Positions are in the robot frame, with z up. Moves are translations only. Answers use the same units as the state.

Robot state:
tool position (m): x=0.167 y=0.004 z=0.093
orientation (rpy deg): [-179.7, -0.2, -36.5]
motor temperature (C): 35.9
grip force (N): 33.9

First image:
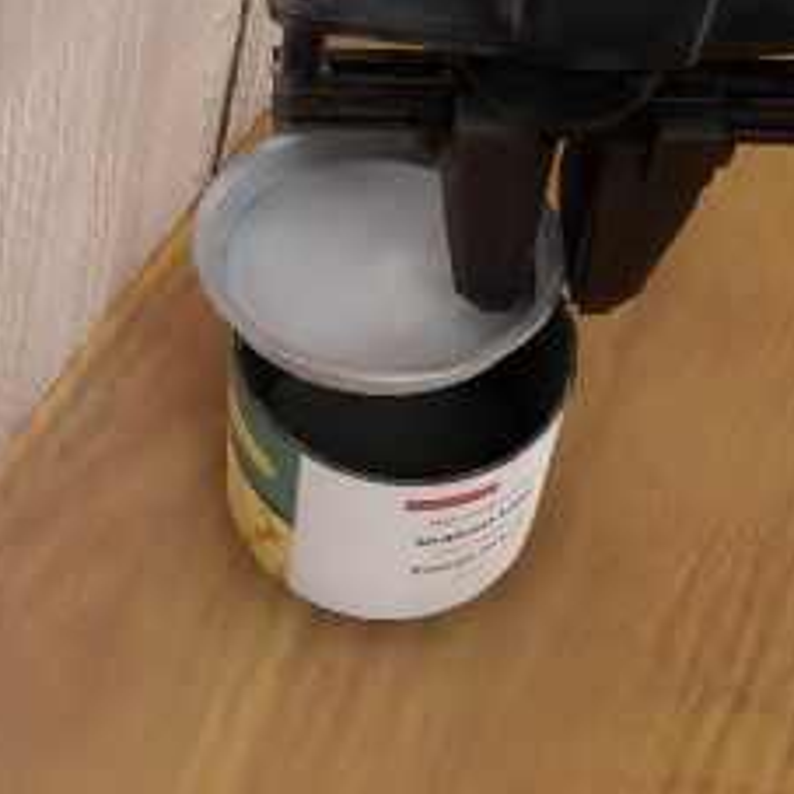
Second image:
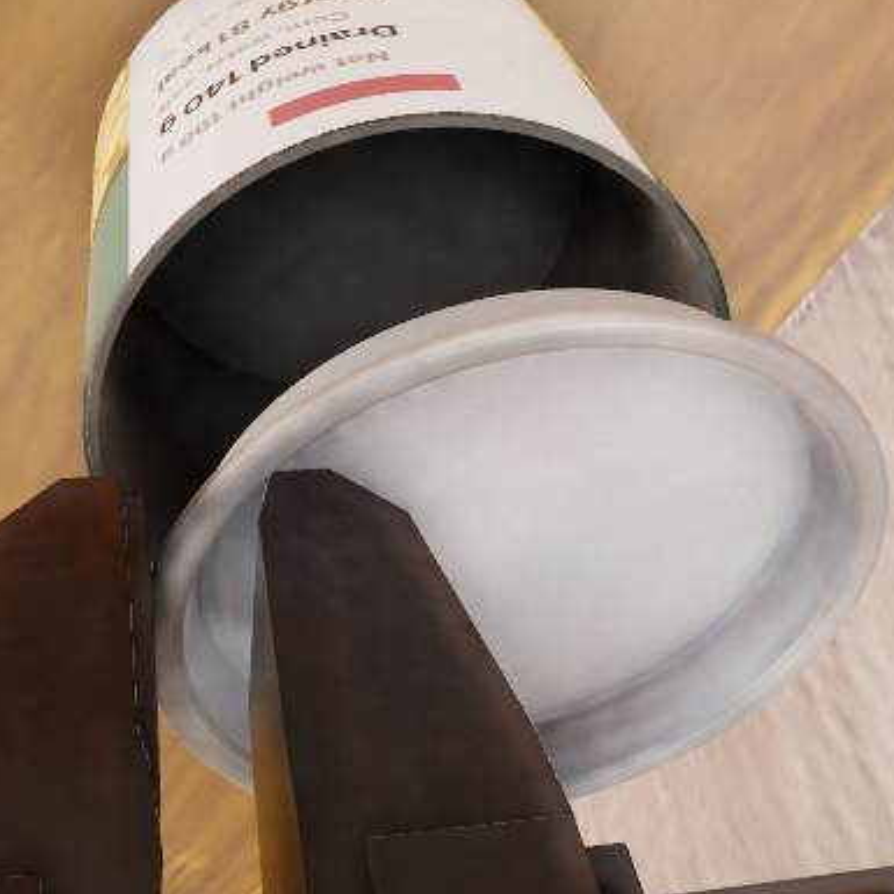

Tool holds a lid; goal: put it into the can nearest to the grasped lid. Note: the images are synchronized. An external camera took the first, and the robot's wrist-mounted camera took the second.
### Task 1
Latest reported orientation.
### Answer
[-179.7, -0.2, -36.5]
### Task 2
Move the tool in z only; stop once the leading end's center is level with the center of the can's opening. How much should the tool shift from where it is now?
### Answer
x=0.000 y=0.000 z=-0.014
